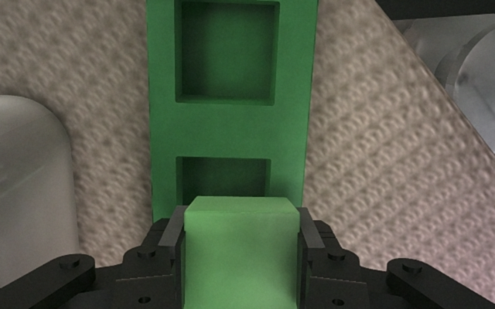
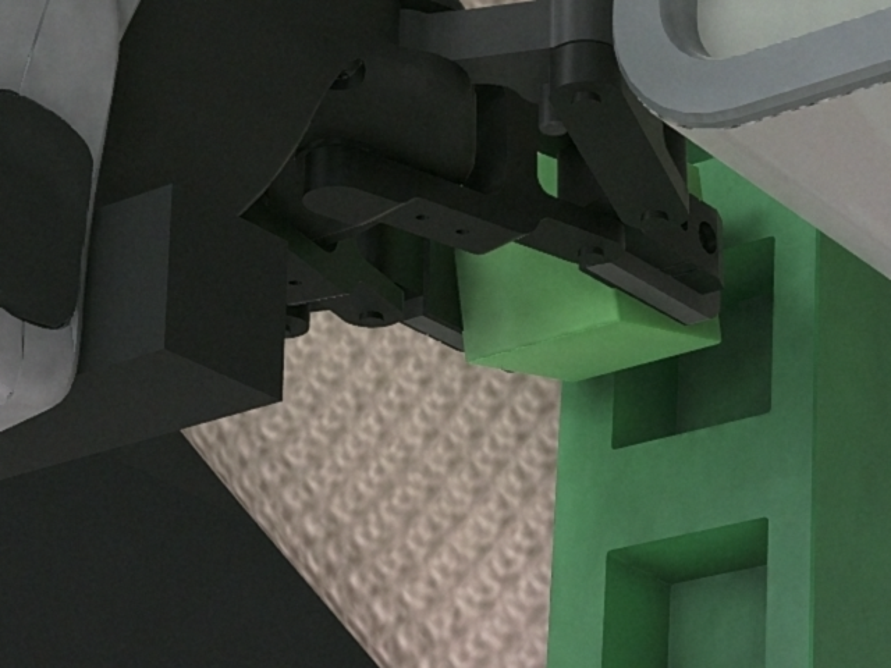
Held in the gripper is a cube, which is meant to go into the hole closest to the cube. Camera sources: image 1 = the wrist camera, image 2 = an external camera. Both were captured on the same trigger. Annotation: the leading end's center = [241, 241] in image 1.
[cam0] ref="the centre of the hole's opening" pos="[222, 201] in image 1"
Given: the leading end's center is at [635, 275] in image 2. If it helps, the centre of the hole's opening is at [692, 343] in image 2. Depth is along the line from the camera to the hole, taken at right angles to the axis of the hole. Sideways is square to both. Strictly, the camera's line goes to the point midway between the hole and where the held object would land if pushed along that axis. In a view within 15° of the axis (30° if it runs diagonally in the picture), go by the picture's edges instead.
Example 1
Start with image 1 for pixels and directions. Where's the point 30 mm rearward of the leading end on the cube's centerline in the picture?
[241, 263]

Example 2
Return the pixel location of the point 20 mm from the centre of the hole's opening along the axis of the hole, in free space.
[221, 223]

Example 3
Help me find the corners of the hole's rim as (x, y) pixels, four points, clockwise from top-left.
[175, 156], [271, 158], [266, 244], [176, 242]

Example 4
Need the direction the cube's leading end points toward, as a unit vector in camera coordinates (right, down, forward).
[-0.02, -0.03, 1.00]

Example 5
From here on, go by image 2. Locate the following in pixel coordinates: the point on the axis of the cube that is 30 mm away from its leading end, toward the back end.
[547, 254]

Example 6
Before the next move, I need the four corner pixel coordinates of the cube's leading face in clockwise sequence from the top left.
[551, 210], [700, 165], [723, 343], [572, 383]

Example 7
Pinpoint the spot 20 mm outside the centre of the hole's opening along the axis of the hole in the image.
[633, 306]

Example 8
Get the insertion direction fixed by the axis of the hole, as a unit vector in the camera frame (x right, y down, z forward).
[0.63, 0.36, 0.69]

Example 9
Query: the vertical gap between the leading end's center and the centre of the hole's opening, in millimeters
9.1 mm

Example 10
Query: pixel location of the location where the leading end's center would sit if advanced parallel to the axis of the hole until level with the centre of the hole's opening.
[662, 292]

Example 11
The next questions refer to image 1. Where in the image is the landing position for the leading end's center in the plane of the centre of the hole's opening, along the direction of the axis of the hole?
[240, 231]

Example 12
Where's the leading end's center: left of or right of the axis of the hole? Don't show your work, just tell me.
Right

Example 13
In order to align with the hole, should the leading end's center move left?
Yes

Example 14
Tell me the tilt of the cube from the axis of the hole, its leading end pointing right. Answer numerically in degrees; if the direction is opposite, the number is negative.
0.9

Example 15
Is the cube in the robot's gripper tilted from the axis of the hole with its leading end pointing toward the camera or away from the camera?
Away

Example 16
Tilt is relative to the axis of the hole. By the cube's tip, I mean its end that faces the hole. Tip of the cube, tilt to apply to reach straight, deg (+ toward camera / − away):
15.0°

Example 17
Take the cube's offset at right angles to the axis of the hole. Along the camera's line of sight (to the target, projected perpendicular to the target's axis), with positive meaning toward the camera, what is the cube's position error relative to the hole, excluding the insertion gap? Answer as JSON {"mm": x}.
{"mm": -13.1}

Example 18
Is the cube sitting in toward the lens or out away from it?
out
